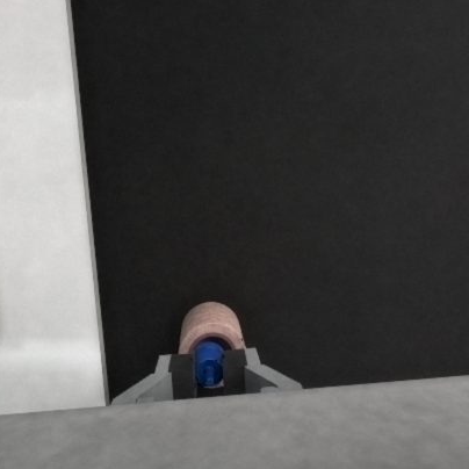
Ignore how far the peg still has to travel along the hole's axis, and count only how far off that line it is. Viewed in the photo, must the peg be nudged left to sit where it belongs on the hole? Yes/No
No
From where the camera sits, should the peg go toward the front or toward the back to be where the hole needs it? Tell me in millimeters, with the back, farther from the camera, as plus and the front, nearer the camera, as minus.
+2.1 mm
